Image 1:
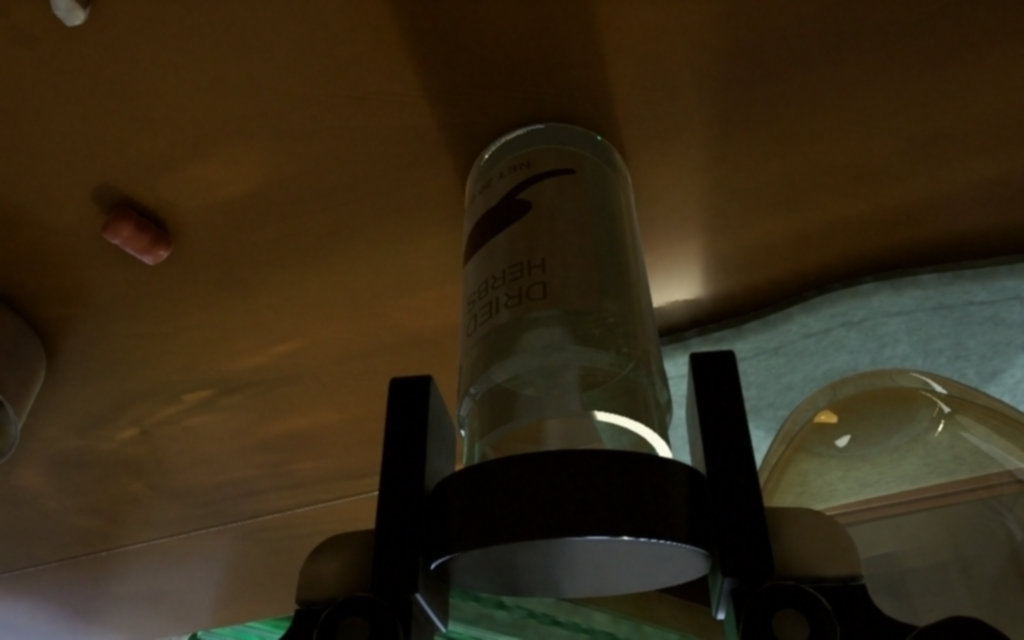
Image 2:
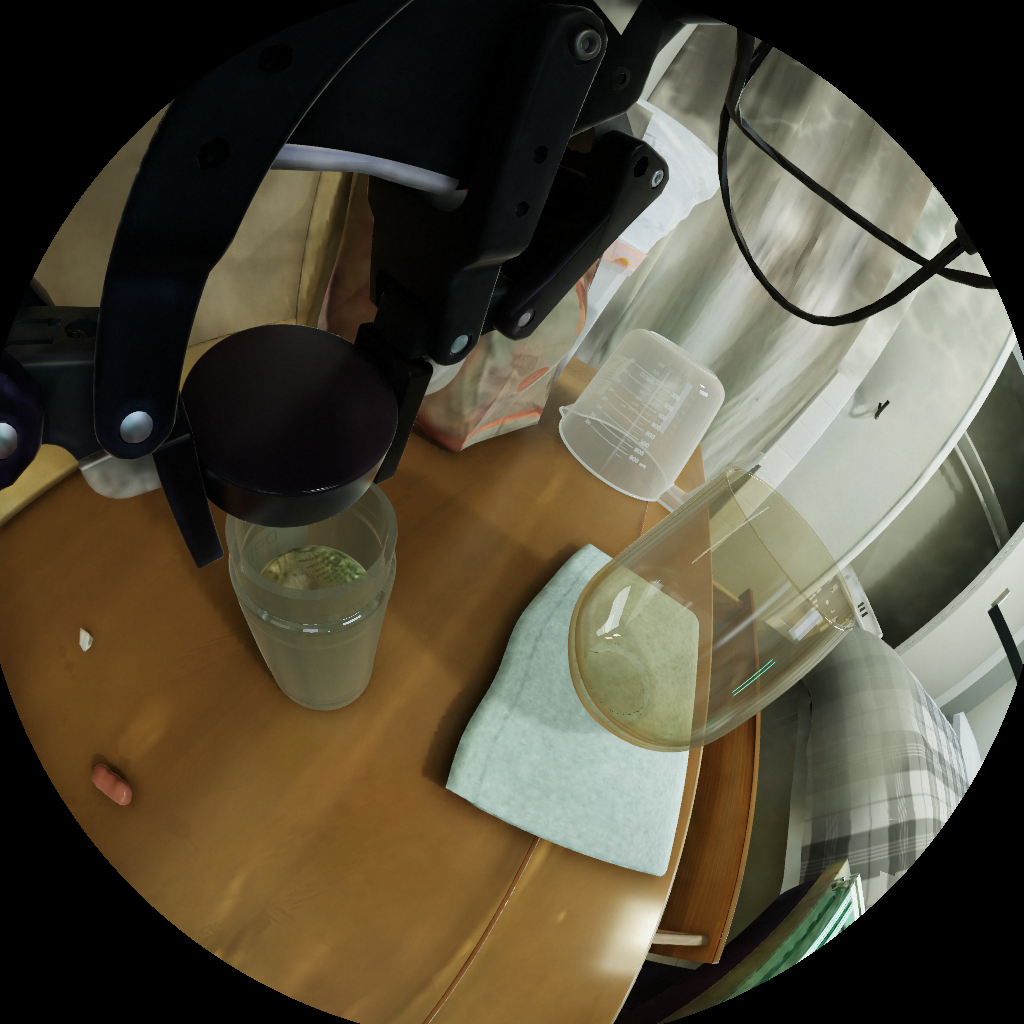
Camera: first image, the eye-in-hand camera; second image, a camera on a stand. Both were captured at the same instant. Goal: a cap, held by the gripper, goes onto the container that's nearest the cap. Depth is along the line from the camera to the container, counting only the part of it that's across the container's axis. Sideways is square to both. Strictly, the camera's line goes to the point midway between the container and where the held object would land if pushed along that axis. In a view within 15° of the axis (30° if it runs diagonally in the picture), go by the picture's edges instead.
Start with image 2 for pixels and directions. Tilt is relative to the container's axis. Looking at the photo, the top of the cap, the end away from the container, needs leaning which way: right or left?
left
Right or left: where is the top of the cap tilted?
right
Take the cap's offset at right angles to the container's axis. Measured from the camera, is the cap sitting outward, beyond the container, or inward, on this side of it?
Outward
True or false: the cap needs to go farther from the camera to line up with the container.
False
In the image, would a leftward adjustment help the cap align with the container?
No
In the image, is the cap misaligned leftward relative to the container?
Yes
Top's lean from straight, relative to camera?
15° toward the camera.
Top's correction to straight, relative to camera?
15° away from the camera.
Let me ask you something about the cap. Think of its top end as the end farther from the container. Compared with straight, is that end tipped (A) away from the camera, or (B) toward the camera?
B
